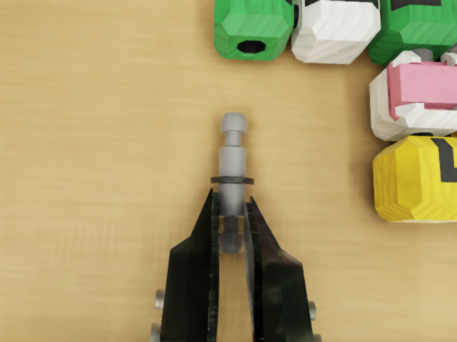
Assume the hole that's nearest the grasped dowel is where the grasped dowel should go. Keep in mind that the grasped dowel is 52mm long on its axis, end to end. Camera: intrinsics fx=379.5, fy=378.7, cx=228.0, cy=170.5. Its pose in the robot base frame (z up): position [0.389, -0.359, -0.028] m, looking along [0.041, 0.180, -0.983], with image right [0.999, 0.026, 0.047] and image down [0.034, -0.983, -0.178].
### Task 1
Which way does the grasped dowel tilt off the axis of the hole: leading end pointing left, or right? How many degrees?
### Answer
0°
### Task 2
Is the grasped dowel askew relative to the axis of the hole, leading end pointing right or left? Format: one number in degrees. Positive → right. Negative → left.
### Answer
0
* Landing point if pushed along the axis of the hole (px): [235, 53]
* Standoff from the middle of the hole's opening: 25.1 mm
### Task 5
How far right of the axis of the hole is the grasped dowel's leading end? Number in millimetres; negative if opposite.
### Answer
-6.1
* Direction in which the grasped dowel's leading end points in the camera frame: [0.03, -0.99, 0.15]
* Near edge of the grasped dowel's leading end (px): [233, 111]
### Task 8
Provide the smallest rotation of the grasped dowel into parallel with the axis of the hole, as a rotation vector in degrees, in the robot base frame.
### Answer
[0, 0, 0]
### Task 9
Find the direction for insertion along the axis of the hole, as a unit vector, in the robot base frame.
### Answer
[0.00, 1.00, 0.03]
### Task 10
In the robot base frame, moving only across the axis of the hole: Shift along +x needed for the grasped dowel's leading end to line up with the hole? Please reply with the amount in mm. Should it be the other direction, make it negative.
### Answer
5.7
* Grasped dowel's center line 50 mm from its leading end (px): [229, 247]
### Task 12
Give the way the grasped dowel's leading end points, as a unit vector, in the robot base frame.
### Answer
[0.00, 1.00, 0.03]
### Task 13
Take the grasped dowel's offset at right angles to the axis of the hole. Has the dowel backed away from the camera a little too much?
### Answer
Yes
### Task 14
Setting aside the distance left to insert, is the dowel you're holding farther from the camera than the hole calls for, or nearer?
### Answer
Farther
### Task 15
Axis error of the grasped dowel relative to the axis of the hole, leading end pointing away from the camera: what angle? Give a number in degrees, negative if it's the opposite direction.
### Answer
0
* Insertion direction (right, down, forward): [0.03, -0.99, 0.15]
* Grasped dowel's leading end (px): [234, 114]
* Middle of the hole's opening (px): [251, 48]
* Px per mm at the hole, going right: 2.6
